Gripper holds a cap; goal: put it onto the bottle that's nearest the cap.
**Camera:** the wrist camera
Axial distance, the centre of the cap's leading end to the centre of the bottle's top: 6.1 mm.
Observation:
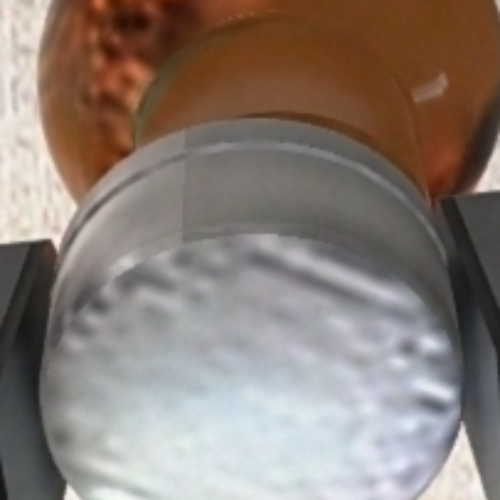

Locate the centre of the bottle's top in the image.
[278, 256]
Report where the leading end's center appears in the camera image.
[252, 289]
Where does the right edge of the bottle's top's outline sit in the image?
[439, 243]
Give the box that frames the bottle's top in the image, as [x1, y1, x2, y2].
[118, 111, 438, 389]
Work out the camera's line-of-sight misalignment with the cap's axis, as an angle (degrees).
35.4 degrees
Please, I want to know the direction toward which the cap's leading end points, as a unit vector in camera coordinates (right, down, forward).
[-0.03, -0.43, 0.90]
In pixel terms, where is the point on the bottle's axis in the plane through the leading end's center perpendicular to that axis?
[281, 286]
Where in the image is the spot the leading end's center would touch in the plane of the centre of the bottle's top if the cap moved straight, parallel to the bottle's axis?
[250, 259]
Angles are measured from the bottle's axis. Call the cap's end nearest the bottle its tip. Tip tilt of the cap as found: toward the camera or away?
As found, the tip is tilted 3.9° toward the camera.
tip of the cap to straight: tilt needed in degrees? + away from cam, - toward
+3.9°
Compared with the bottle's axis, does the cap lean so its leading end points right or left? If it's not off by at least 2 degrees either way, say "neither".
neither
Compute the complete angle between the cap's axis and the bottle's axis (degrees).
3.9 degrees
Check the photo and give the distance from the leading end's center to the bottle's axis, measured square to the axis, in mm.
3 mm
